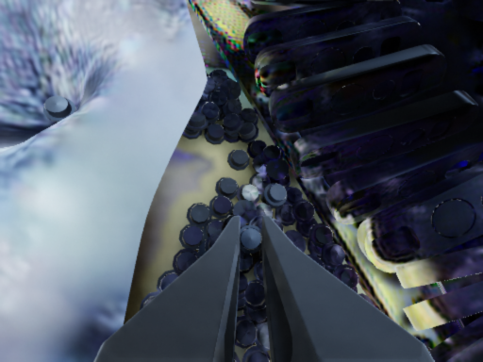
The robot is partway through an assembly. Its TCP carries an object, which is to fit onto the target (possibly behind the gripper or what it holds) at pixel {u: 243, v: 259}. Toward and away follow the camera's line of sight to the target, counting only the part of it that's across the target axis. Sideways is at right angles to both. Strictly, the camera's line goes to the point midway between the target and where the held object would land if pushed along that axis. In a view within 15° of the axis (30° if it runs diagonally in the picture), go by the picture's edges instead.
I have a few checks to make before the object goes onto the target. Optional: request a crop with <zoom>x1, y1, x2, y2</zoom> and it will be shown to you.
<zoom>200, 180, 300, 280</zoom>
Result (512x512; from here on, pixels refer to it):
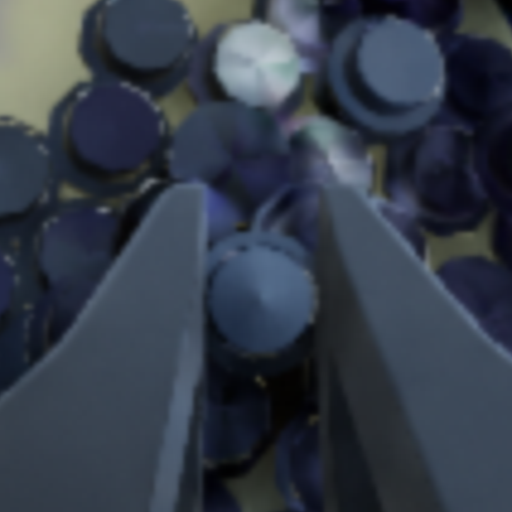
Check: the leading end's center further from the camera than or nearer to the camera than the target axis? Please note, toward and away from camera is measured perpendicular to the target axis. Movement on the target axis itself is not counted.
further
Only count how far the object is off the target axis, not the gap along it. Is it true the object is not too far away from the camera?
No
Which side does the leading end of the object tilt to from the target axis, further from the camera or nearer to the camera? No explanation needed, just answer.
further
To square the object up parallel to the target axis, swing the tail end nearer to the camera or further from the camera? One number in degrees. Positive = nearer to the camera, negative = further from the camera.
-14.5
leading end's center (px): (258, 303)
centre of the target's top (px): (222, 408)
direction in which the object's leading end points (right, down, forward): [0.00, 0.28, 0.96]
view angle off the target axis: 14.9°
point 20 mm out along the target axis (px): (283, 385)
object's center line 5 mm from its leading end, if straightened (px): (273, 294)
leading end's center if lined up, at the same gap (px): (238, 402)
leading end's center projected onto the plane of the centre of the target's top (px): (242, 313)
